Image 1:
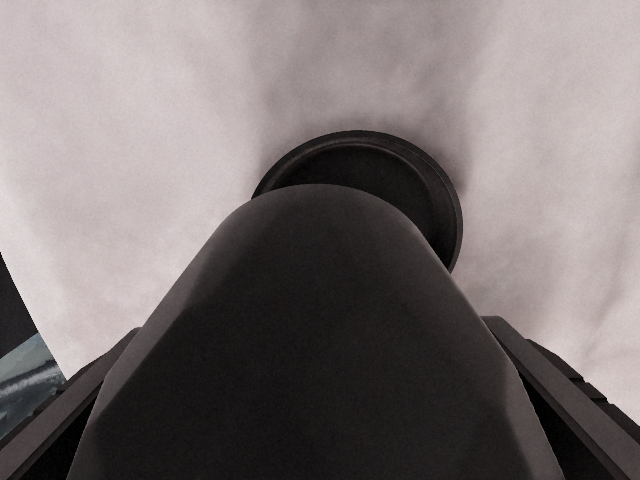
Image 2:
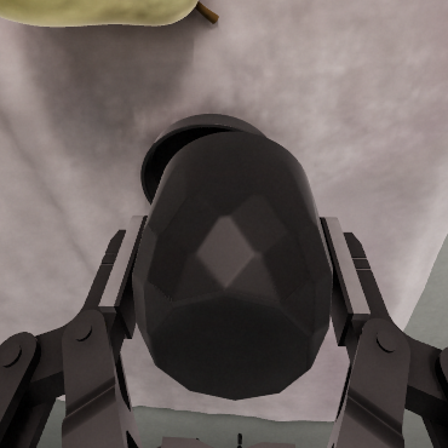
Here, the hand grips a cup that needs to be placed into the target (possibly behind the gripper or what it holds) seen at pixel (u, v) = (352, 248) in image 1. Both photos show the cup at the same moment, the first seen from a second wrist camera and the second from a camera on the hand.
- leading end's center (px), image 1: (317, 297)
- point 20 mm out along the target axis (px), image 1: (359, 274)
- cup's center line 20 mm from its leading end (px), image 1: (316, 349)
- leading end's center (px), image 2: (234, 198)
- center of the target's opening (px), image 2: (211, 185)
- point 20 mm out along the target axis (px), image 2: (208, 213)
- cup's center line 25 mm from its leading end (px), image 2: (233, 237)
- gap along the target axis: 18.6 mm
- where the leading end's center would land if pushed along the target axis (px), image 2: (234, 174)
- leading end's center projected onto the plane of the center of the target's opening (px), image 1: (318, 269)
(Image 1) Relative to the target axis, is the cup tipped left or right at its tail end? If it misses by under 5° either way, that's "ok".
ok
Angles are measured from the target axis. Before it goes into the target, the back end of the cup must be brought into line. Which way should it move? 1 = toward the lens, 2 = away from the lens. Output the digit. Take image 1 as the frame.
1
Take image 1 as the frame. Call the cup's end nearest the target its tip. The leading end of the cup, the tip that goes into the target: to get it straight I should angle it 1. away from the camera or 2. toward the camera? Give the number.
1
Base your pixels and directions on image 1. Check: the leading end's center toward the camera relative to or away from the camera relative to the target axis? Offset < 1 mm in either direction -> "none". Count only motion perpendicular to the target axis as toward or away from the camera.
away
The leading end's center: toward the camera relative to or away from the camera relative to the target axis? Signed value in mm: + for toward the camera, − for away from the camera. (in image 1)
-7.7
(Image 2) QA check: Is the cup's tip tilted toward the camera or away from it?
The tip is tilted 6° away from the camera.
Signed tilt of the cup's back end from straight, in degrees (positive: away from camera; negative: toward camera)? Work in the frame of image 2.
-6°
